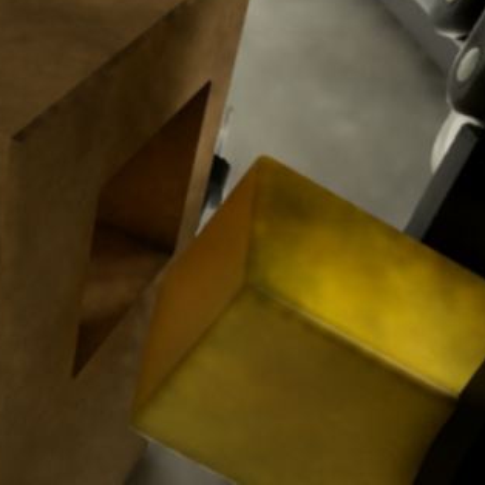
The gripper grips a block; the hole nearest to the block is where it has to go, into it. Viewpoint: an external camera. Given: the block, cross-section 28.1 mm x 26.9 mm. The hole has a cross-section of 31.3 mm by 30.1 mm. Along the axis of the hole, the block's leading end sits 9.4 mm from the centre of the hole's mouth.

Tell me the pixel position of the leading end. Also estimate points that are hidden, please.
[194, 284]
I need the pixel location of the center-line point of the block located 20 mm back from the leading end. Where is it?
[332, 360]
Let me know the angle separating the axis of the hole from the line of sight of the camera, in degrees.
74
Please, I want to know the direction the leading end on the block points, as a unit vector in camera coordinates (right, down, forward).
[-0.87, -0.48, -0.11]
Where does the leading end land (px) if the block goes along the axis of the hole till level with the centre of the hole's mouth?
[126, 255]
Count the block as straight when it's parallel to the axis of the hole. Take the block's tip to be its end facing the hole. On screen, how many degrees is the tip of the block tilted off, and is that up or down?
6°, up
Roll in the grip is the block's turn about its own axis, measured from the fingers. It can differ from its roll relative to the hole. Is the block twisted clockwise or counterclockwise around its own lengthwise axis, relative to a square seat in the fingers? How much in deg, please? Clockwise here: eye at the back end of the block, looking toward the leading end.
10° counterclockwise
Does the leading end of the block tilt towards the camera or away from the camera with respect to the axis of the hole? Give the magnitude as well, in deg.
26° towards
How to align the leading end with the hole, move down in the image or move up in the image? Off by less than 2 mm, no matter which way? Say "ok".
up
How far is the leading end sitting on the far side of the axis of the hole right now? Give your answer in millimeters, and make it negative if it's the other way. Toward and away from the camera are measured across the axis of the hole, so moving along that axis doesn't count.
-2
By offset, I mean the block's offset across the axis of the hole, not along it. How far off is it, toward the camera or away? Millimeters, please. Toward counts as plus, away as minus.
+2 mm
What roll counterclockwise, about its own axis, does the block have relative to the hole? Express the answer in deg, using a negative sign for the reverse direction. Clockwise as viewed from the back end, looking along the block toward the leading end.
-4
